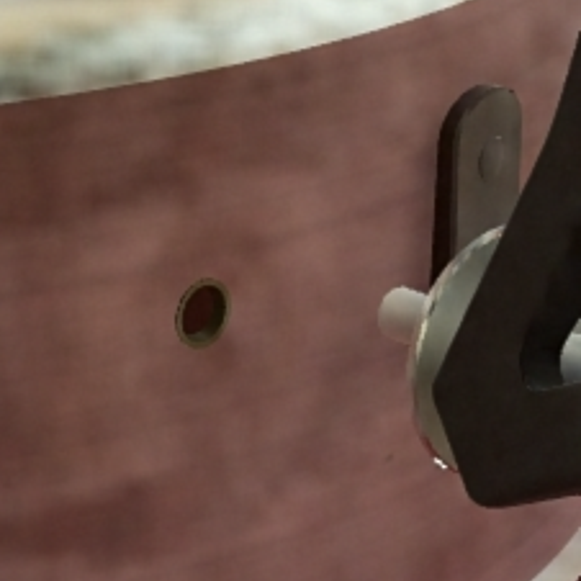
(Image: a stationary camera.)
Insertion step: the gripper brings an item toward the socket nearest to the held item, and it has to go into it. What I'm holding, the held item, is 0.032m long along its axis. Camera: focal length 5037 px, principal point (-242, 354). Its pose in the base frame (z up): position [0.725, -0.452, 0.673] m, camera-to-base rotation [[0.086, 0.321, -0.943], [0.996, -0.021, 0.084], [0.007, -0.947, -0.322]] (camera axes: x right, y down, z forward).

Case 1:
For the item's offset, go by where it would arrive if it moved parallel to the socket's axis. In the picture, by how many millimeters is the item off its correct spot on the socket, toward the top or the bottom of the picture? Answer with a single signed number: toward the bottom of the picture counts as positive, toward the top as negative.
-7.3 mm

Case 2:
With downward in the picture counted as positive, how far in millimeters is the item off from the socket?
-7.3 mm

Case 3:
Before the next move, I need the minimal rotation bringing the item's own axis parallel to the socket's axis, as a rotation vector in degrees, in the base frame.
[0, 1, 0]

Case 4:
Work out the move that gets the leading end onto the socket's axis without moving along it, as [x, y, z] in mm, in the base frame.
[0.9, -1.5, -7.3]

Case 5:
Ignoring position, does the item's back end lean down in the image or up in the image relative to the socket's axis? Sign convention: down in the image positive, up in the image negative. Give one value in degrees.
0

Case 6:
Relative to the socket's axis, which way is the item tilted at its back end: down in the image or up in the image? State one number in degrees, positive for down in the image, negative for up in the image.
0

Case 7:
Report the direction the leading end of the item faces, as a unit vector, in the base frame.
[-0.85, -0.53, -0.01]

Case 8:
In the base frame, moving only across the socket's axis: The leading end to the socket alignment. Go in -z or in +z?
-z

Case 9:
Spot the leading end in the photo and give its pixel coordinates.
(396, 312)

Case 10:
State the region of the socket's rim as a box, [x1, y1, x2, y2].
[183, 286, 225, 341]

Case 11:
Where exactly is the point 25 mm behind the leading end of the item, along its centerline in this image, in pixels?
(568, 373)

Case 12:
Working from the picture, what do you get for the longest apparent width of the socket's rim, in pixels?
58 px

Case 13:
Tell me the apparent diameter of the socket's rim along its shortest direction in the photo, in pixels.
40 px

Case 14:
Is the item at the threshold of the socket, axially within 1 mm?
No

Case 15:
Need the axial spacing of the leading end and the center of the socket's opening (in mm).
27.6 mm

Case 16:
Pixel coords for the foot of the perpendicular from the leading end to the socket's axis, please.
(381, 381)

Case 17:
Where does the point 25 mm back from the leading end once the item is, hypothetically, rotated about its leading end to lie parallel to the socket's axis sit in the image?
(569, 375)

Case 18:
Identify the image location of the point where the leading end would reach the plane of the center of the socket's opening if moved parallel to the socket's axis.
(219, 247)
